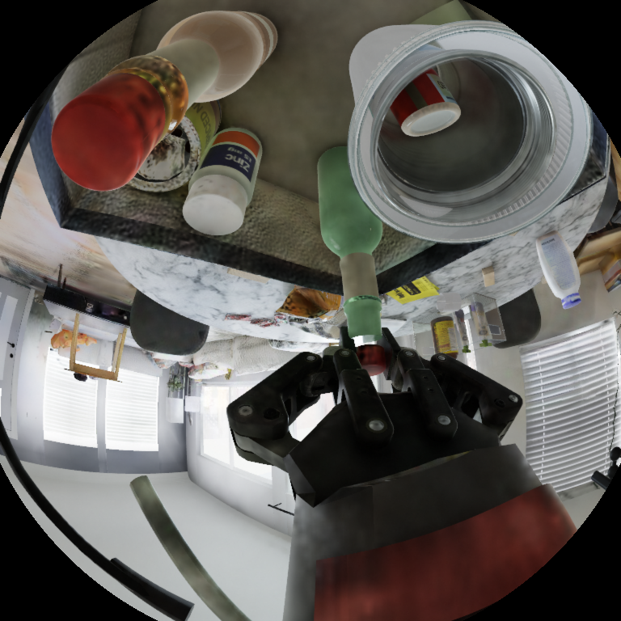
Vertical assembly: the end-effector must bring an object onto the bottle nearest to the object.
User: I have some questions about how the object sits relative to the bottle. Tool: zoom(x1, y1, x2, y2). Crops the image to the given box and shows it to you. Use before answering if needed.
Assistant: zoom(310, 290, 410, 390)
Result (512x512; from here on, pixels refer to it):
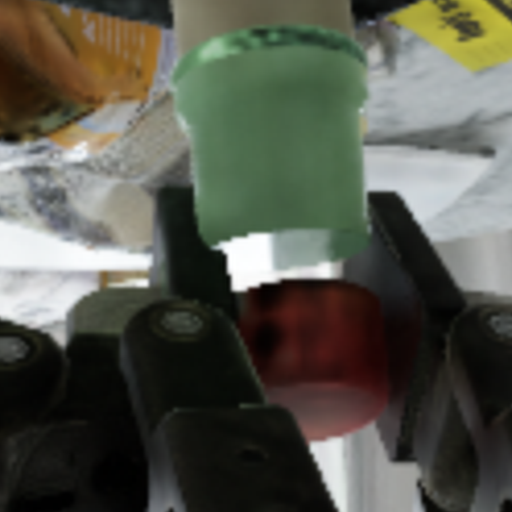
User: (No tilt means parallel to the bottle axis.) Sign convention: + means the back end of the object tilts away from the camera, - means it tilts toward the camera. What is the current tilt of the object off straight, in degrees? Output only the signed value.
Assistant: -16
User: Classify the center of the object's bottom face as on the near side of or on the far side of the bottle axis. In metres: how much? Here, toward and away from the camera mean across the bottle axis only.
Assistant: Can't tell exactly from this view: somewhere between 0.0030 m to the far side and 0.0130 m to the far side. I'd look again from closer, or from another side.
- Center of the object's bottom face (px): x=290, y=319
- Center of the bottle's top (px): x=285, y=252
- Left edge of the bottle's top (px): x=199, y=260
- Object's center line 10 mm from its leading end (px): x=297, y=391
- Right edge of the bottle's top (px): x=371, y=243
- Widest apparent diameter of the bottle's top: 172 px
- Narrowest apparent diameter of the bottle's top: 39 px
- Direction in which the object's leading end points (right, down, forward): [0.03, -0.80, 0.59]
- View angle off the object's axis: 64°
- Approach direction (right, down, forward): [-0.02, -0.94, 0.35]
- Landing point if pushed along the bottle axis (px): x=286, y=263
